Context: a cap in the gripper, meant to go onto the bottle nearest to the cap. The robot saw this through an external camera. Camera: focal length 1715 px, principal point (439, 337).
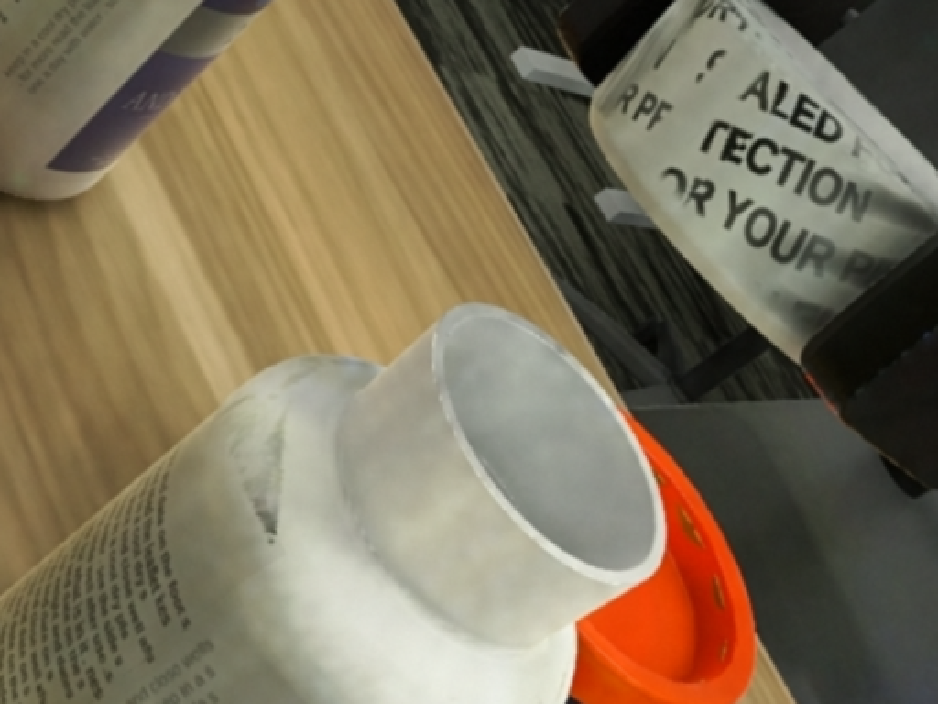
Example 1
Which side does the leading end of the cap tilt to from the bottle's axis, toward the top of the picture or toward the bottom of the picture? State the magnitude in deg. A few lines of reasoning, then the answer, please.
Leading end at (732, 255)
10 mm back along its center line: (813, 177)
If it were straight, that would be at (819, 189)
The difference has a component of 13.2 px toward the top of the picture
At about 11.27 px/mm, that's 13.2 / 11.27 = 1.2 mm
Its rear end leans asin(1.2 / 10) = 7° that way, so its leading end points toward the bottom of the picture
Answer: Down, 7°
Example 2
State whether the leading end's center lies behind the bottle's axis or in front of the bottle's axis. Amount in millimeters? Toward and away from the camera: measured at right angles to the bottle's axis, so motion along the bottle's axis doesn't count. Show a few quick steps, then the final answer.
Leading end at (732, 255), bottle at (554, 438)
Gap along the axis ≈ 22.6 mm
Pushed straight on, it lands at (554, 390)
Its miss has a component of 29.1 px away from the viewer
Scale that way ≈ 4.66 px/mm
Offset = 29.1 / 4.66 = 6.2 mm
Answer: Behind, 6.2 mm
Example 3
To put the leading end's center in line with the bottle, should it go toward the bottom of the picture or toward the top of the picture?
Down
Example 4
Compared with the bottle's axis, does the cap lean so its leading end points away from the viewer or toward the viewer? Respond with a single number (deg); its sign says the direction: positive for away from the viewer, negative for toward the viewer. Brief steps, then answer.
If it were straight, the cap would be seen about 71° from end-on
It's seen about 81° from end-on
Its rear end leans 81 - 71 = 10° away from the viewer, so its leading end points toward the viewer
Answer: -10
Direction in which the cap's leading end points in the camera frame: [-0.67, 0.68, 0.31]
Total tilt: 11°
